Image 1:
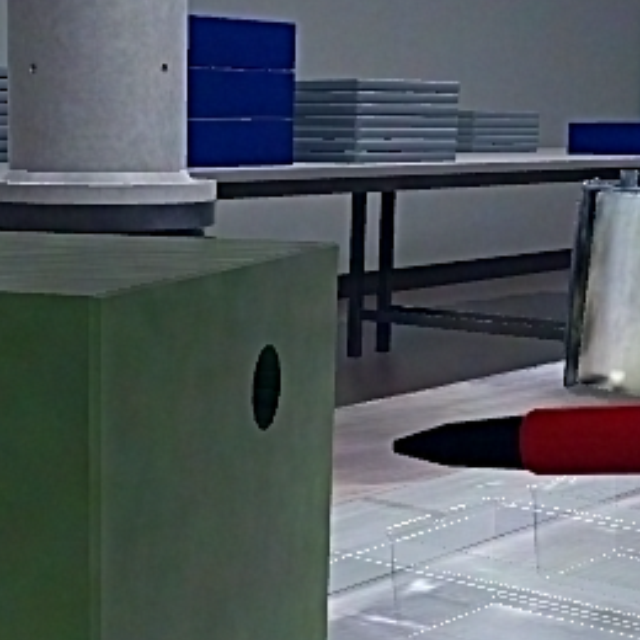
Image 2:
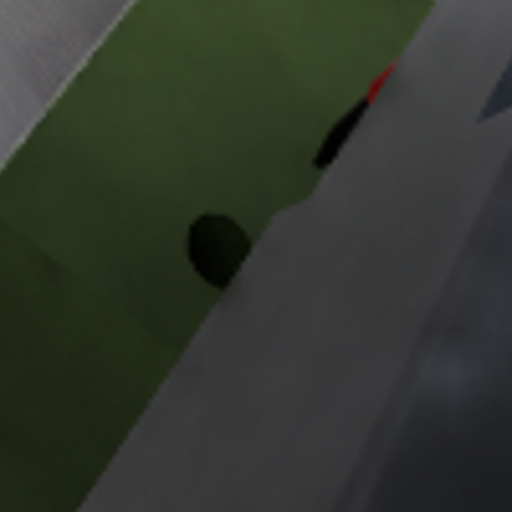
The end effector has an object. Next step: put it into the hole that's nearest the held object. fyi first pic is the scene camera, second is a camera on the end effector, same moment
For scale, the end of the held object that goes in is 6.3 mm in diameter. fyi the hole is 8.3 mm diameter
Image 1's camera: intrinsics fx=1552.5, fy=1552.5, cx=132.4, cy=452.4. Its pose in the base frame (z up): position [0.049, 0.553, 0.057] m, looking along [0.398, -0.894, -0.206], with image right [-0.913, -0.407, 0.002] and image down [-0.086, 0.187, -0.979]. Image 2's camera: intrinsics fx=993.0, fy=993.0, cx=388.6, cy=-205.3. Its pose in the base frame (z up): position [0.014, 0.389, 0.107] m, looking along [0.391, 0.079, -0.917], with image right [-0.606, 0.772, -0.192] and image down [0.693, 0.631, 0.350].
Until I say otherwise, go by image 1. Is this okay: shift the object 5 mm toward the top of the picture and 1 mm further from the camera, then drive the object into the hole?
Not yet. Swing the object's tail end 6° toward the bottom of the picture and 3° further from the camera, pivoting on its leading end. Then make that move, and push it straight in.
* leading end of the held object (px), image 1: (394, 446)
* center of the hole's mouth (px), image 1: (266, 387)
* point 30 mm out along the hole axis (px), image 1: (589, 411)
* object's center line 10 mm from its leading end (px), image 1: (503, 443)
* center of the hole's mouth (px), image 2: (221, 250)
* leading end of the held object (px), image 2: (318, 162)
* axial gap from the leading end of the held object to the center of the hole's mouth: 13 mm
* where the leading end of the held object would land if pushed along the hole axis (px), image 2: (248, 229)
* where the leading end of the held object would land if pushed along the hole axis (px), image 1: (259, 435)
